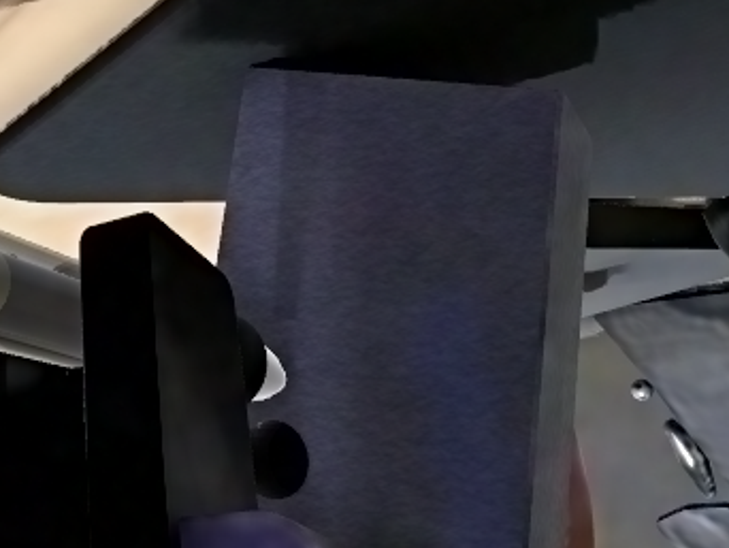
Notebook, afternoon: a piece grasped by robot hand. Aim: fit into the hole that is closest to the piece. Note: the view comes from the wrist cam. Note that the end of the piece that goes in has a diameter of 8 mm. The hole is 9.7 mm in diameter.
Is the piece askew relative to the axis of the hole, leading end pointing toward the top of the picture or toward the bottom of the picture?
down
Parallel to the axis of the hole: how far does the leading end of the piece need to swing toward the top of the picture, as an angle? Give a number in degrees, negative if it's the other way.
4
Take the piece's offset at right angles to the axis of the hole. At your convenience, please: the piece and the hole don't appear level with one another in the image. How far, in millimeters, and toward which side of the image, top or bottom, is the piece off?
Toward the top, 10.1 mm
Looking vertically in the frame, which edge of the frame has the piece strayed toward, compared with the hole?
The top edge
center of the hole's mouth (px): (273, 459)
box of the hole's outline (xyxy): [239, 420, 308, 499]
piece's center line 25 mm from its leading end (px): (200, 355)
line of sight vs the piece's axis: 20°
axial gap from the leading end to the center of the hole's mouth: 1.8 mm
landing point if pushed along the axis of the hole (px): (277, 378)
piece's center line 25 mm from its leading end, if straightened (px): (200, 372)
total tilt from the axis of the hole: 4°
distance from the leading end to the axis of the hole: 10.1 mm
